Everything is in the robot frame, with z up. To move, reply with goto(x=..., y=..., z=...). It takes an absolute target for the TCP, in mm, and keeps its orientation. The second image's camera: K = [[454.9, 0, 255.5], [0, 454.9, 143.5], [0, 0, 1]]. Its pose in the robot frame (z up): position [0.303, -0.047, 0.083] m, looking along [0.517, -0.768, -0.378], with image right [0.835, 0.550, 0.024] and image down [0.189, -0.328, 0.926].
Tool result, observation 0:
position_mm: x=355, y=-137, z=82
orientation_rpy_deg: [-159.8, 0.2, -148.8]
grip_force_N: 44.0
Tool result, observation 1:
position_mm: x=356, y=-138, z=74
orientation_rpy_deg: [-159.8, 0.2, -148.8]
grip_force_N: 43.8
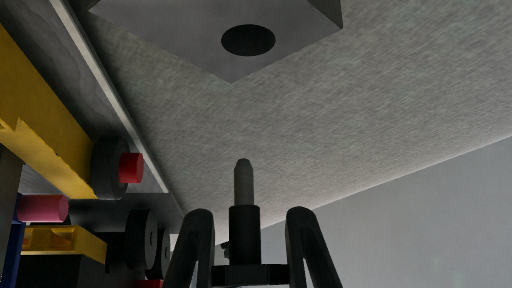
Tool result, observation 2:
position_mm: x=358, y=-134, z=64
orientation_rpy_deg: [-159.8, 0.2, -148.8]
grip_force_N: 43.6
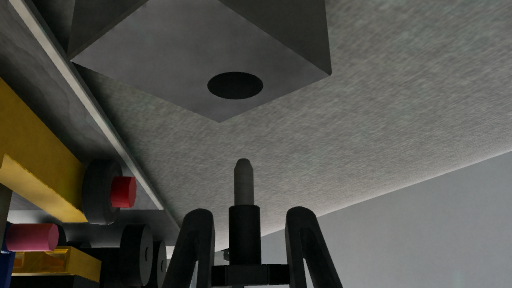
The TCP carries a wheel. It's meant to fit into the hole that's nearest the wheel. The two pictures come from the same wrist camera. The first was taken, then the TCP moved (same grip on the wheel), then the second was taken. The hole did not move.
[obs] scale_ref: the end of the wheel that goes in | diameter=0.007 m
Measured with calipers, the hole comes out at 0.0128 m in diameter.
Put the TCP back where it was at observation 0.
goto(x=355, y=-137, z=82)
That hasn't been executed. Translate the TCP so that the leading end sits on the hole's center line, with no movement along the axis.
goto(x=353, y=-129, z=64)
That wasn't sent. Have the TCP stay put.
goto(x=358, y=-134, z=64)
